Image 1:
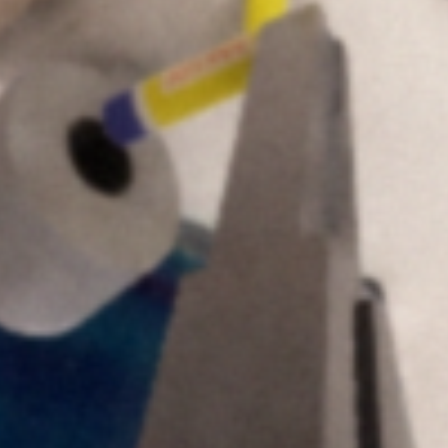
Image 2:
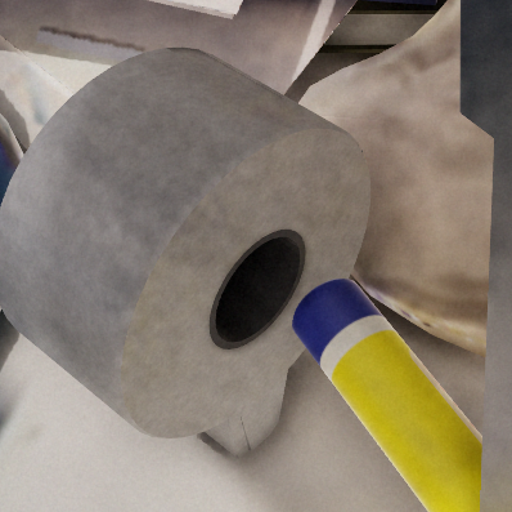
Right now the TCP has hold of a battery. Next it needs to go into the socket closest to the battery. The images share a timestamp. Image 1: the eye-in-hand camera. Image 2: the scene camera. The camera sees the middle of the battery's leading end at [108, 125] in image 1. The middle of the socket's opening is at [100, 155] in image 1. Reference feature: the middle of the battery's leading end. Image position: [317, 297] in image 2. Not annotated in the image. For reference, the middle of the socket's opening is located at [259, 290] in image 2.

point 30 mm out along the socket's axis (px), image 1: [201, 71]
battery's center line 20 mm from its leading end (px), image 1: [193, 86]
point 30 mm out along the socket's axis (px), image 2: [441, 416]
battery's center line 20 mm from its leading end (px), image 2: [405, 409]
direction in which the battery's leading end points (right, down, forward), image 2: [-0.55, -0.68, 0.48]
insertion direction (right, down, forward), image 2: [-0.77, -0.50, 0.39]
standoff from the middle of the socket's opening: 6.7 mm
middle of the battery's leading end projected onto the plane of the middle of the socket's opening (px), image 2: [280, 272]
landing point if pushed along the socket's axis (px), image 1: [86, 144]
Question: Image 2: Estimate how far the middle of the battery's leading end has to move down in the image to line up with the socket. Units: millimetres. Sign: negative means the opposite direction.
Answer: 3.6
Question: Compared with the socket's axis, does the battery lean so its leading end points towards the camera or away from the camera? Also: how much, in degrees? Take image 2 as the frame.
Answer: 6° away
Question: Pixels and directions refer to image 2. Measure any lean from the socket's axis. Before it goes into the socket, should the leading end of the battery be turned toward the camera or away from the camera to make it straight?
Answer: toward
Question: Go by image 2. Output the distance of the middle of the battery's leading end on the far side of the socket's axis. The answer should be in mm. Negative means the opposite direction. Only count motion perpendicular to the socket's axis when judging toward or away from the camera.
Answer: 1.9
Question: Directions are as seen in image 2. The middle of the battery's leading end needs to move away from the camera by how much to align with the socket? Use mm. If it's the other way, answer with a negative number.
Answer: -1.9
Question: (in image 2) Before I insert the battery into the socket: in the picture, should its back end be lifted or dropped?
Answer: Lifted
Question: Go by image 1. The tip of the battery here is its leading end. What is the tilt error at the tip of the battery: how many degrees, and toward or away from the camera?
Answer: 8° toward the camera
